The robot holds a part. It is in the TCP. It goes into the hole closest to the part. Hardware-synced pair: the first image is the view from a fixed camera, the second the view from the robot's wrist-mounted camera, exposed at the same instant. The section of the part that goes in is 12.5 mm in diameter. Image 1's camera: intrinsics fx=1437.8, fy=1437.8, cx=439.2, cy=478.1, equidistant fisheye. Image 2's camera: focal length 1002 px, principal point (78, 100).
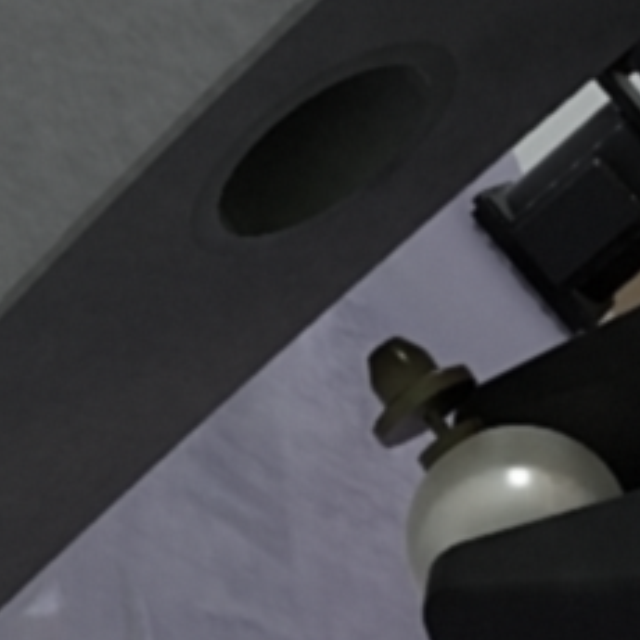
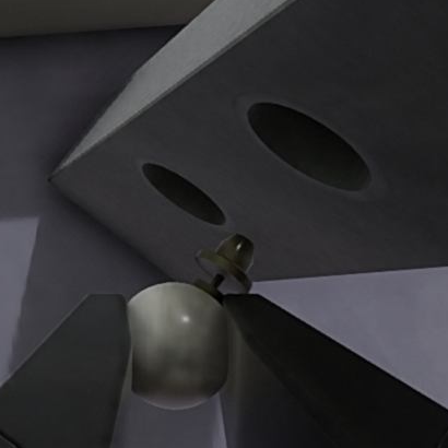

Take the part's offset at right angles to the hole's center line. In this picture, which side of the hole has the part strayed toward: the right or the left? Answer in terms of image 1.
It has strayed toward the left.
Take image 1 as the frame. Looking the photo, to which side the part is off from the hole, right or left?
Left
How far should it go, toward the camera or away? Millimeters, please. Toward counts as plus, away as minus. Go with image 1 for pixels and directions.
+2.4 mm
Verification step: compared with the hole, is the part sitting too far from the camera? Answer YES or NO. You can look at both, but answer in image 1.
YES
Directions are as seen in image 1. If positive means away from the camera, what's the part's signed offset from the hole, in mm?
+2.4 mm
